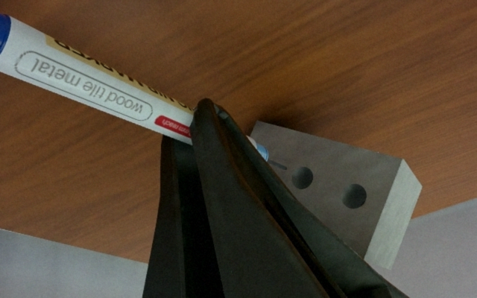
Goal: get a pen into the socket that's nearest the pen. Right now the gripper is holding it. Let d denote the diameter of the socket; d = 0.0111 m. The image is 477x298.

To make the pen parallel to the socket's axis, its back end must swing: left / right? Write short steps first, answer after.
Leading end at (286, 168)
50 mm back along its center line: (217, 138)
If it were straight, that would be at (221, 127)
The difference has a component of 4.1 px left
At about 2.44 px/mm, that's 4.1 / 2.44 = 1.7 mm
Its back end leans asin(1.7 / 50) = 2° that way, so its leading end points right
=> Right
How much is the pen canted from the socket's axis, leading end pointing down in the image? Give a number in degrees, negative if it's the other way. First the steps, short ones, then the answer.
Leading end at (286, 168)
50 mm back along its center line: (217, 138)
If it were straight, that would be at (221, 127)
The difference has a component of 9.9 px down in the image
At about 2.61 px/mm, that's 9.9 / 2.61 = 3.8 mm
Its back end leans asin(3.8 / 50) = 4° that way, so its leading end points up in the image
=> -4
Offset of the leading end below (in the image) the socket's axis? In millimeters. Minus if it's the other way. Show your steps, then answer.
Leading end at (286, 168), socket at (302, 177)
Gap along the axis ≈ 16.0 mm
Pushed straight in, it lands at (301, 178)
Its miss has a component of 0.2 px down in the image
Scale that way ≈ 1.98 px/mm
Offset = 0.2 / 1.98 = 0.1 mm
=> +0.1
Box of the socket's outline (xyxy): [291, 166, 313, 189]
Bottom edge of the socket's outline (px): (303, 189)
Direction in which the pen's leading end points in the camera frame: [0.57, 0.25, 0.78]
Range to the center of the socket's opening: 18.4 cm
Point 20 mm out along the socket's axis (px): (283, 165)
